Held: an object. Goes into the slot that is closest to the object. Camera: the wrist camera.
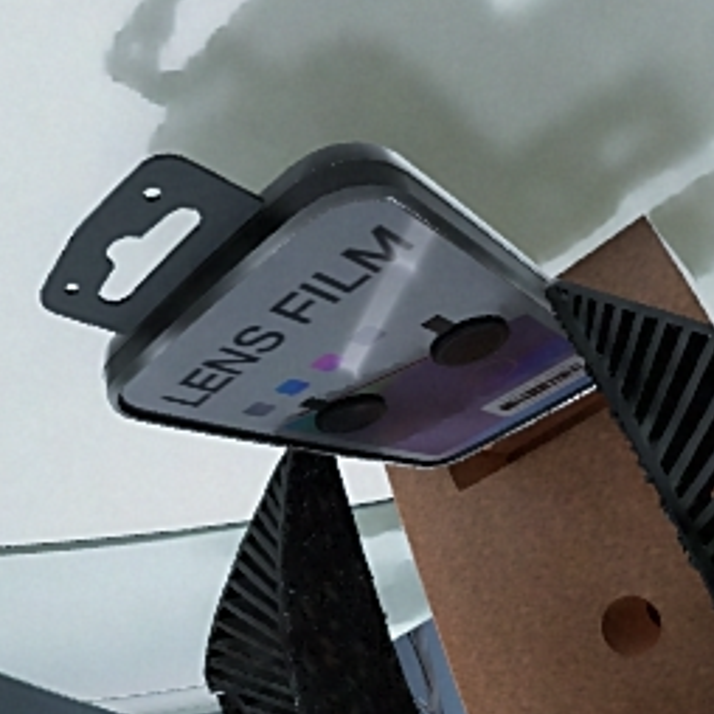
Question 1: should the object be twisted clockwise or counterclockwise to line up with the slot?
counterclockwise

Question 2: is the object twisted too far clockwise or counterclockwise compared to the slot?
clockwise

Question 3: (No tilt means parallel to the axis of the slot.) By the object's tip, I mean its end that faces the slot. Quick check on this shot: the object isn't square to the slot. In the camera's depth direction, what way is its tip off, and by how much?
Away from the camera, 3.5°

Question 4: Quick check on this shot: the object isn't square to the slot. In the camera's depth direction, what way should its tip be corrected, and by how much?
Toward the camera, 3.5°

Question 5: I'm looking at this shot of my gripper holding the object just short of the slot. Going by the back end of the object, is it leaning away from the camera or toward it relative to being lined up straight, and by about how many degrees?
Toward the camera, 3.5°
